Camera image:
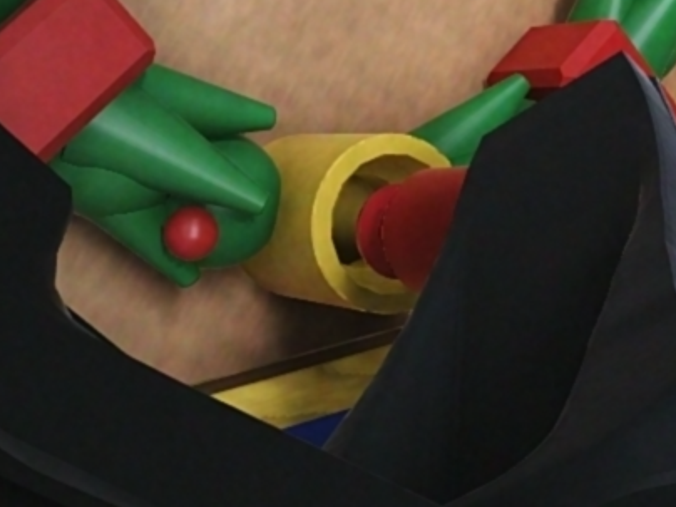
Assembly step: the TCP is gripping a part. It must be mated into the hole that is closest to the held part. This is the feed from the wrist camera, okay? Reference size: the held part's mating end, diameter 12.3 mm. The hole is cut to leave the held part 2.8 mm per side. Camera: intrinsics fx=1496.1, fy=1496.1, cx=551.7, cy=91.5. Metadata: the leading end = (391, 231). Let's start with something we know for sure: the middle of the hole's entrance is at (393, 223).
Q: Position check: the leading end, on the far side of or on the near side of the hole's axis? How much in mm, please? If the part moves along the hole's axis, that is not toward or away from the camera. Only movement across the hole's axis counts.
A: near side, 2.7 mm
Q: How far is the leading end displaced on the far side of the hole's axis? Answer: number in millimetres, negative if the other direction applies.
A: -2.7
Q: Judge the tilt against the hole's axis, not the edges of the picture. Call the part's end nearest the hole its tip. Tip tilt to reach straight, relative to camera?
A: 3° away from the camera.
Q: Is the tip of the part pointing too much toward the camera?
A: Yes
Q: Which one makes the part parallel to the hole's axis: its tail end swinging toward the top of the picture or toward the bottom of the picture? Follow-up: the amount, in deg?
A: down, 3°
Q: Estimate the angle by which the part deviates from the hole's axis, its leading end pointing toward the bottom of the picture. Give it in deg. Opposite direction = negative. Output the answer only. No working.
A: 3
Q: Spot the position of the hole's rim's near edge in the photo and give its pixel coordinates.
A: (331, 217)
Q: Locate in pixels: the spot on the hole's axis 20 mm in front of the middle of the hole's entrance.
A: (475, 230)
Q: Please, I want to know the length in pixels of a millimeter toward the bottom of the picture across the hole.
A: 7.6
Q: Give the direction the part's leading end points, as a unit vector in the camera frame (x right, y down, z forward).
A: [-0.63, 0.06, 0.77]
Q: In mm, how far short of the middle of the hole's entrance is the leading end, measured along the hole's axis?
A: 4.3 mm
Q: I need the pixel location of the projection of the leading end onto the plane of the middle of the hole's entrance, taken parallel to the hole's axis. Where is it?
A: (375, 229)
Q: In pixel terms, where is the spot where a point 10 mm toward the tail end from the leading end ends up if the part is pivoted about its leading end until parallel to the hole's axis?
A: (431, 235)
